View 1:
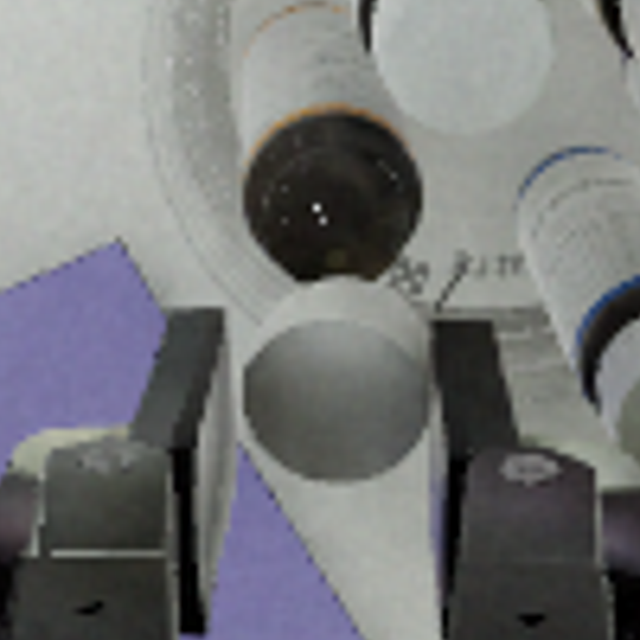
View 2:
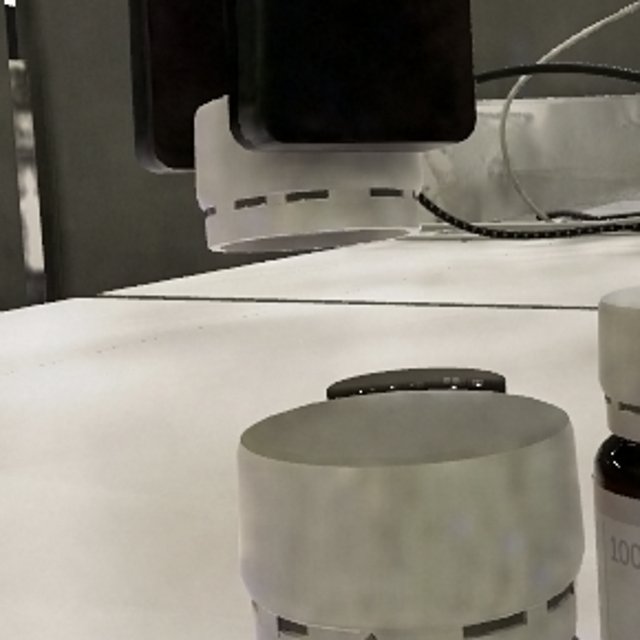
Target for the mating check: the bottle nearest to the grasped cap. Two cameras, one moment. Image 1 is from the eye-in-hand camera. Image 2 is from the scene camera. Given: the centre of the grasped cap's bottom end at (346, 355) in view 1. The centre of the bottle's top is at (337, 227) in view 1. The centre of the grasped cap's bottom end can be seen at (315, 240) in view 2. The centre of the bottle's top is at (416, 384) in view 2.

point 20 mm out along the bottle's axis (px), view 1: (346, 294)
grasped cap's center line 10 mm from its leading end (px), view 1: (337, 391)
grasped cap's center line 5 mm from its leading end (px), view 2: (311, 189)
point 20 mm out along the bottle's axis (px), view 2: (404, 187)
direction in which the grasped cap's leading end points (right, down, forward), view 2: [0.09, 0.99, -0.09]
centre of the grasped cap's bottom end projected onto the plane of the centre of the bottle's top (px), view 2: (325, 399)
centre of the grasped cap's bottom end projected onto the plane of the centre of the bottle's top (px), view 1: (338, 301)
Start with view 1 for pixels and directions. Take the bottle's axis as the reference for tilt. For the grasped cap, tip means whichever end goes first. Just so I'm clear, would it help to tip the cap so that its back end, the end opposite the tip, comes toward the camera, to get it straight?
No
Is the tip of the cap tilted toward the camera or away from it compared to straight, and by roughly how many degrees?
Away from the camera, 4°
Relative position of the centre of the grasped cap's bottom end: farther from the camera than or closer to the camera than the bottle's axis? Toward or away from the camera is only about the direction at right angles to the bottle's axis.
farther
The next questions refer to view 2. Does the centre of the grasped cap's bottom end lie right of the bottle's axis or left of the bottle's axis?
left
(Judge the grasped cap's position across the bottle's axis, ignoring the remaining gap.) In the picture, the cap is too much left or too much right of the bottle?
Too much left
